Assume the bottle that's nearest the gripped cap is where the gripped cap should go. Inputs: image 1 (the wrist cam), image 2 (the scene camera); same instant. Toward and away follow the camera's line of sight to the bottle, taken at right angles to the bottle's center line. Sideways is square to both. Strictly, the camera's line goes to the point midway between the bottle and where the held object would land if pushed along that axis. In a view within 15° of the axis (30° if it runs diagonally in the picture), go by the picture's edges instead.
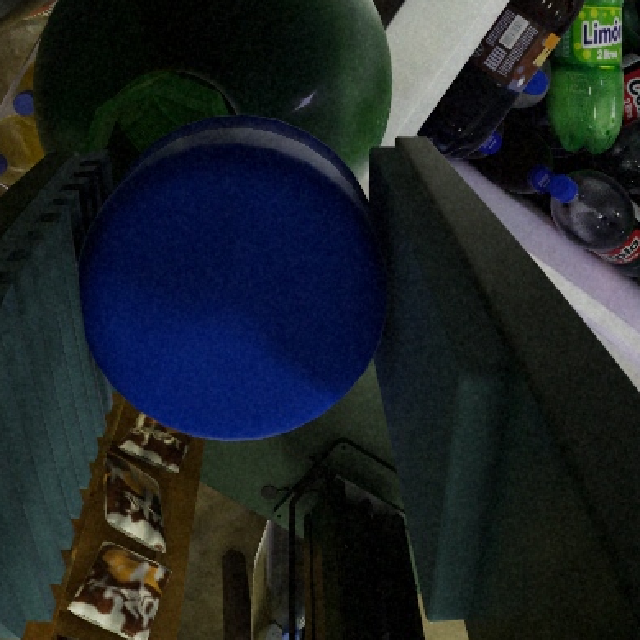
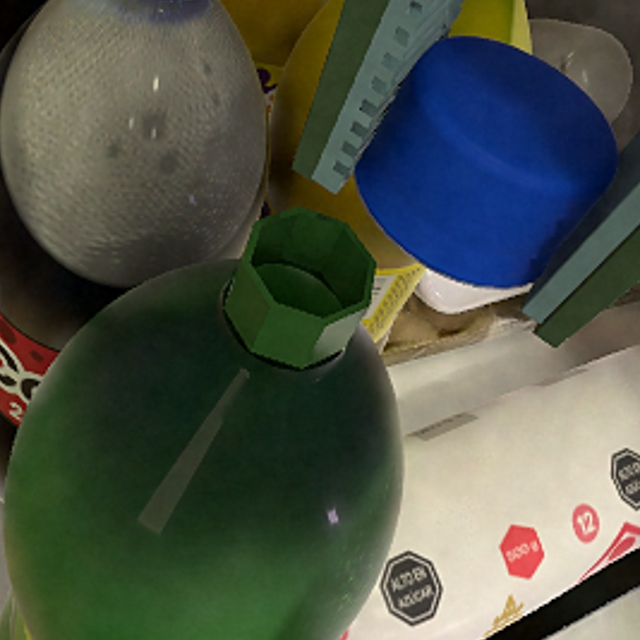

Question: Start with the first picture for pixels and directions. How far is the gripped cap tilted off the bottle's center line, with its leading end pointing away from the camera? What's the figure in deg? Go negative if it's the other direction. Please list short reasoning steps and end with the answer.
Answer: Leading end at [238, 253]
10 mm back along its center line: [234, 279]
If it were straight, that would be at [232, 286]
The difference has a component of 7.3 px nearer to the camera
At about 9.16 px/mm, that's 7.3 / 9.16 = 0.8 mm
Its tail end leans asin(0.8 / 10) = 5° that way, so its leading end points further from the camera
Final answer: 5
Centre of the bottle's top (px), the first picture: [155, 163]
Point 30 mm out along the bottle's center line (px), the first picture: [113, 222]
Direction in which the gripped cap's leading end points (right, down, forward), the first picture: [-0.03, -0.39, 0.92]
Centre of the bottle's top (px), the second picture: [310, 263]
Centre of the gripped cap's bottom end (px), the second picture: [456, 197]
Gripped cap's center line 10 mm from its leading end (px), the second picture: [490, 149]
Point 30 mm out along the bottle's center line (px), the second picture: [365, 149]
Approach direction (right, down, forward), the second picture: [-0.27, 0.67, 0.69]
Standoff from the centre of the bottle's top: 34.4 mm
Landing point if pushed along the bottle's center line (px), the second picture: [376, 324]
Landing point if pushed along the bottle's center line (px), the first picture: [253, 177]
